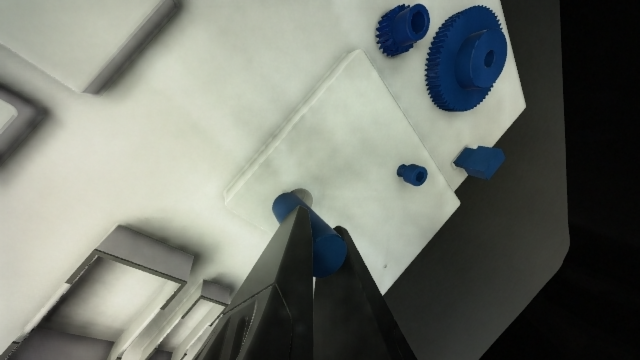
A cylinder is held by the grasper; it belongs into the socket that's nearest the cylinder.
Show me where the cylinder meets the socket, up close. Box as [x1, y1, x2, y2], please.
[220, 180, 340, 300]
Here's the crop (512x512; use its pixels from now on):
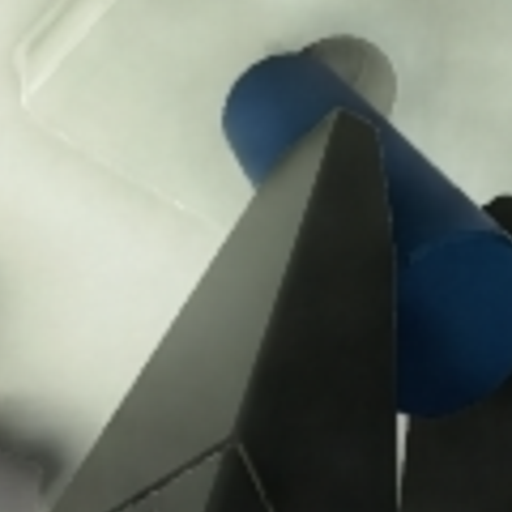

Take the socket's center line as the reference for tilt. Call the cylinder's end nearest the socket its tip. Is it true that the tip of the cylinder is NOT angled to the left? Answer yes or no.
no

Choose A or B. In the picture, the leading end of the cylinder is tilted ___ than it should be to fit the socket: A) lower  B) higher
A

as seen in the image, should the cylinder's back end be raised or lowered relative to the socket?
it should be lowered.

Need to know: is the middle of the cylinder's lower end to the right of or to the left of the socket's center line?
left

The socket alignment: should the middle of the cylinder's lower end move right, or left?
right
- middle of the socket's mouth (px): (336, 96)
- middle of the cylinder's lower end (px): (285, 112)
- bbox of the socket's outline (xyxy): [274, 36, 396, 153]
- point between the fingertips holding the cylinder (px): (391, 176)
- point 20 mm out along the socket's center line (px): (386, 166)
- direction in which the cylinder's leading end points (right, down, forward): [-0.41, -0.23, 0.88]
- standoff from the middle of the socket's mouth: 2.8 mm
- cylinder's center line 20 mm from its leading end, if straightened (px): (328, 189)
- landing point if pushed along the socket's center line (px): (280, 103)
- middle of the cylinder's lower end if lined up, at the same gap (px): (343, 104)
